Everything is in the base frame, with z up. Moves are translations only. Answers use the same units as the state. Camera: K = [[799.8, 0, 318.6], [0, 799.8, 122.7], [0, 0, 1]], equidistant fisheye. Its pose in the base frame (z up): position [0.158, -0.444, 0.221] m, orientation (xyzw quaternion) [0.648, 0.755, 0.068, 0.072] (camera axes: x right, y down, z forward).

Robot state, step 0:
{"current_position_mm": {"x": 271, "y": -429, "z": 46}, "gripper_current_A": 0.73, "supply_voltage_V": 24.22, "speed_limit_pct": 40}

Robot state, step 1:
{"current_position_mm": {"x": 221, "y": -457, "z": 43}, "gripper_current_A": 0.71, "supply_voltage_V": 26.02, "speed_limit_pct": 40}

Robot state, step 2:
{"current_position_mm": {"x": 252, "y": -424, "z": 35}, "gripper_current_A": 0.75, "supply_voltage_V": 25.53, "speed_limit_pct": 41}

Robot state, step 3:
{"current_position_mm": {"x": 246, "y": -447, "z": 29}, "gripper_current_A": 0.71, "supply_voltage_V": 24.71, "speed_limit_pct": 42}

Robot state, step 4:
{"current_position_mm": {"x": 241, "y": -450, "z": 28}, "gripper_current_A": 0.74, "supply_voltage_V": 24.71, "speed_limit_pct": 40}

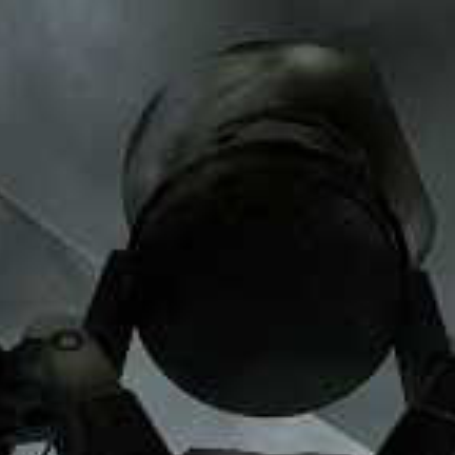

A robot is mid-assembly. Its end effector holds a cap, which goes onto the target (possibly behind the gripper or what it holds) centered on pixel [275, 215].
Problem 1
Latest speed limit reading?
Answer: 40%
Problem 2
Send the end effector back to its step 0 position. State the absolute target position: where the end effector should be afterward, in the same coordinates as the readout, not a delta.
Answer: {"x": 271, "y": -429, "z": 46}
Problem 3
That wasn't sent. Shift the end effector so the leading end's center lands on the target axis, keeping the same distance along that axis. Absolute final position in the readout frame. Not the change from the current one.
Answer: {"x": 237, "y": -451, "z": 28}
